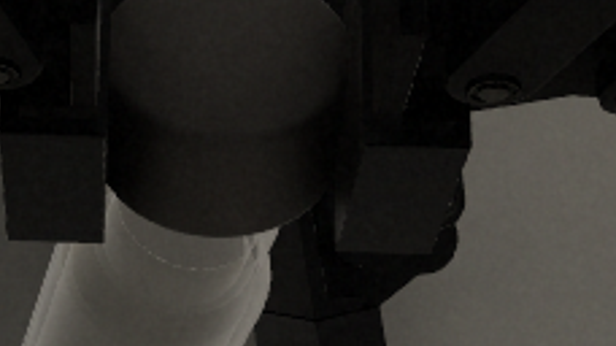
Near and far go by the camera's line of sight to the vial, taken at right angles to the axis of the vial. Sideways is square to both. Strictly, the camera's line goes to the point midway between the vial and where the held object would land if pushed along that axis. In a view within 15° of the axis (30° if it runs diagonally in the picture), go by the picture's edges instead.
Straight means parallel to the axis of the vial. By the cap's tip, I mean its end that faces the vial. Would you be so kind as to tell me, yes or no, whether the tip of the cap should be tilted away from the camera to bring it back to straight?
Yes

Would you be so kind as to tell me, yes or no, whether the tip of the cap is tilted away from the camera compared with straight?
No

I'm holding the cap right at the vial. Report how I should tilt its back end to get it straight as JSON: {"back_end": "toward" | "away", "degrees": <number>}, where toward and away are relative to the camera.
{"back_end": "toward", "degrees": 9}

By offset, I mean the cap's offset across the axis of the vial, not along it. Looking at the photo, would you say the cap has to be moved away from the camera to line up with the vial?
Yes

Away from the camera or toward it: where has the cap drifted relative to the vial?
Toward it

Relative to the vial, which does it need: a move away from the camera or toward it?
away

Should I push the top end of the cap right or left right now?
Right

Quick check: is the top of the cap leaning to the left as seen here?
Yes.
